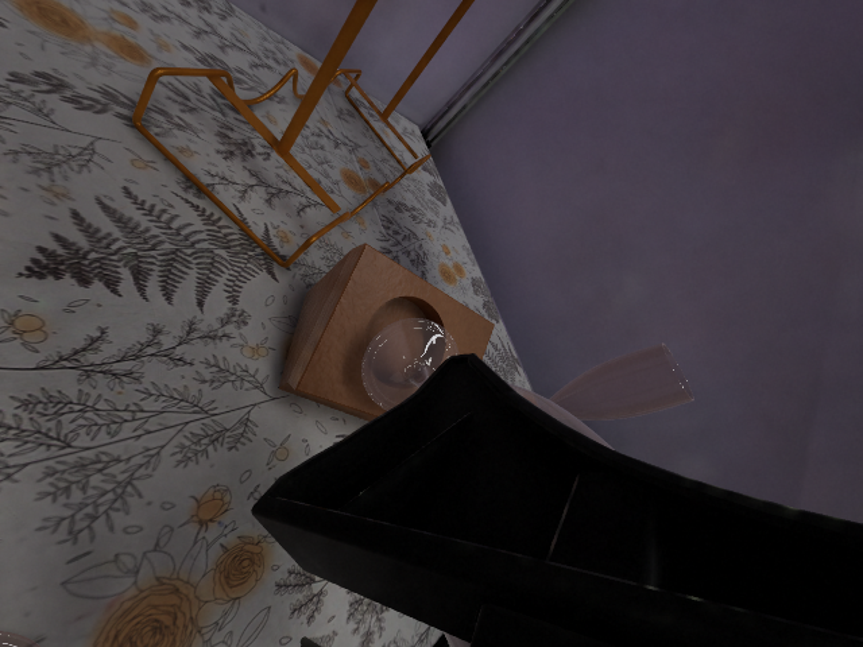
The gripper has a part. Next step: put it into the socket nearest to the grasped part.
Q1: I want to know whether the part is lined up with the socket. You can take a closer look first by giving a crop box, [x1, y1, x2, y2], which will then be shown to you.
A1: [240, 200, 510, 470]
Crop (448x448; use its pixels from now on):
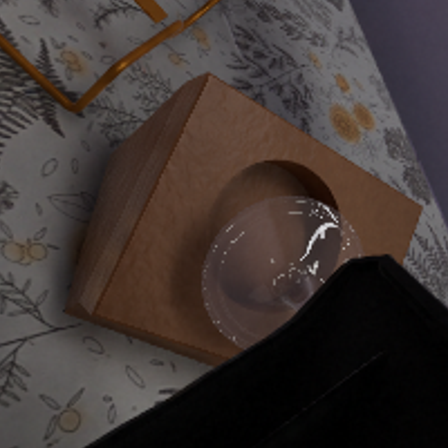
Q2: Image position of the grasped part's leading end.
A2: (286, 276)
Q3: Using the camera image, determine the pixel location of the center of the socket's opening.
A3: (278, 236)
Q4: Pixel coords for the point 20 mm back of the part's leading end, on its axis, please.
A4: (298, 293)
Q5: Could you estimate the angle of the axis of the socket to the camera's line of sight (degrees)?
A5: 28.8 deg
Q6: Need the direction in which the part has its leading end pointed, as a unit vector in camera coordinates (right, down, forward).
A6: [-0.29, -0.21, 0.93]
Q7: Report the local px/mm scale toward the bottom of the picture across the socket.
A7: 2.1
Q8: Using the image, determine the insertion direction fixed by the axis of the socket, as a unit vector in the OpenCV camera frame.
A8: [-0.54, -0.03, 0.84]
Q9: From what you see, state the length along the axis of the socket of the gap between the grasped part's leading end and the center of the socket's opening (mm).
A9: 26 mm
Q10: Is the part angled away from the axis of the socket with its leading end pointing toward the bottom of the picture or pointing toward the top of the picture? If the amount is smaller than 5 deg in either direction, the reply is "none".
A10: up
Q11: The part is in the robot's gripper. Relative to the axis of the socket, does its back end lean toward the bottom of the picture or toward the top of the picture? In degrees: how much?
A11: down, 13.6 deg
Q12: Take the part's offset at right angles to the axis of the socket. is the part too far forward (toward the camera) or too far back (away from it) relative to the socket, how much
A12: too far forward, 7 mm
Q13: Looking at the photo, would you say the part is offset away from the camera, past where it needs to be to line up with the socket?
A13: No
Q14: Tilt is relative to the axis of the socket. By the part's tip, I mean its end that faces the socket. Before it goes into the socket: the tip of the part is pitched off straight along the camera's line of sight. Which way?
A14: Away from the lens
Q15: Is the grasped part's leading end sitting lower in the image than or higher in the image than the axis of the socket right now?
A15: lower
